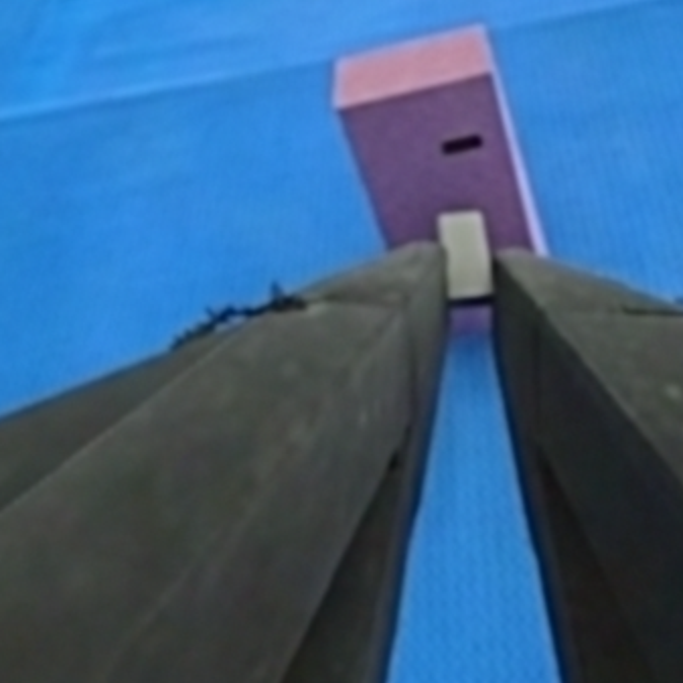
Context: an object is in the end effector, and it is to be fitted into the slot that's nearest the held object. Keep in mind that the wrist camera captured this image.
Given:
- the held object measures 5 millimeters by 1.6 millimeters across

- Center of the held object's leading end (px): (459, 219)
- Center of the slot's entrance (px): (461, 144)
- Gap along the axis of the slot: 20.8 mm
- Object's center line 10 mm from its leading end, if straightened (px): (467, 280)
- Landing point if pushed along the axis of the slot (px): (446, 120)
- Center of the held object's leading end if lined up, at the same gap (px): (477, 246)

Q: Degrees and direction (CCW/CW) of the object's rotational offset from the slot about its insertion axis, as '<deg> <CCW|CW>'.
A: 10.6 CW

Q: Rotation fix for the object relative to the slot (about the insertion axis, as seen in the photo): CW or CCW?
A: CCW

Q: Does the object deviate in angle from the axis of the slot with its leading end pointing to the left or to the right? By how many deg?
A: 0.9 deg left

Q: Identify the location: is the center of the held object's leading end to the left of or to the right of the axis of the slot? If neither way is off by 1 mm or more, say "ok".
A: Left

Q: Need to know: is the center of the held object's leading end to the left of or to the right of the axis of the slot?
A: Left

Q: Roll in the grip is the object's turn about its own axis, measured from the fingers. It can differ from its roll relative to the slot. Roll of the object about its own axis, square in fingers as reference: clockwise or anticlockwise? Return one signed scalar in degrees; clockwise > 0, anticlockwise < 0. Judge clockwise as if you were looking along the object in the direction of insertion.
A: -0.6

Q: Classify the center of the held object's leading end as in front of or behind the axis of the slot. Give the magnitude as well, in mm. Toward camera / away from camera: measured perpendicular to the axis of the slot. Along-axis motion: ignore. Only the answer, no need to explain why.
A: 4.5 mm in front

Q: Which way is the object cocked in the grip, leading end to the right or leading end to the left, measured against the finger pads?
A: Left

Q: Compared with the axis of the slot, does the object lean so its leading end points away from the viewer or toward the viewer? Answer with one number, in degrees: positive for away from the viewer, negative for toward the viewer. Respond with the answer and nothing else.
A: 0.2
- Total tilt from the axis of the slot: 0.9 deg
